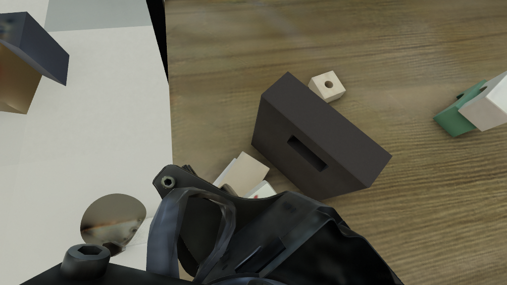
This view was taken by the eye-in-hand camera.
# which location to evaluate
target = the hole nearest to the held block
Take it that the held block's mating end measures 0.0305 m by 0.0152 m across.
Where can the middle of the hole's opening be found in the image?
(306, 153)
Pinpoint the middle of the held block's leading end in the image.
(280, 197)
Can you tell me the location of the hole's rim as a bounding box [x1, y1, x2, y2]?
[286, 134, 329, 172]
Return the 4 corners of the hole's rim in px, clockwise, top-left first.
(292, 134), (329, 166), (319, 172), (286, 142)
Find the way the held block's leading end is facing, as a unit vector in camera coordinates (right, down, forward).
[0.77, -0.63, 0.10]
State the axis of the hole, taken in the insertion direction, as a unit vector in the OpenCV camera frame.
[0.69, -0.66, 0.30]
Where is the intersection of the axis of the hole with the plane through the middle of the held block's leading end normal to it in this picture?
(274, 189)
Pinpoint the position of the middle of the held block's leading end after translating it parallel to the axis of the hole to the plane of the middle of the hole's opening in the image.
(311, 161)
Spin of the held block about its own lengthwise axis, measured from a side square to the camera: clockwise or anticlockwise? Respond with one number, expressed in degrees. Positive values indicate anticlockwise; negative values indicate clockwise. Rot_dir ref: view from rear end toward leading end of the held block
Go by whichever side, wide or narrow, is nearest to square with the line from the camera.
-14
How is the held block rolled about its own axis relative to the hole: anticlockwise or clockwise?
clockwise
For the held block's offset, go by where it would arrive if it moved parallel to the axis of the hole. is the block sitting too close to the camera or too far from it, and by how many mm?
too far from the camera, 4.7 mm
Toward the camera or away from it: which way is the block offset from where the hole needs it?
Away
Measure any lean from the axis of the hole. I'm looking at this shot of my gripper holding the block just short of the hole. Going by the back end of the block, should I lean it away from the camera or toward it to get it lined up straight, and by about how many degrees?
Toward the camera, 11°
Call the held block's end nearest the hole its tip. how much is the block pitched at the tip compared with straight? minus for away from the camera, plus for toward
+11°
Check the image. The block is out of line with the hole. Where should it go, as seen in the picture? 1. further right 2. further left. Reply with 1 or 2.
2
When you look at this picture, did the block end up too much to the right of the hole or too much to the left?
right
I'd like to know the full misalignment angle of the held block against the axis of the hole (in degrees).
13
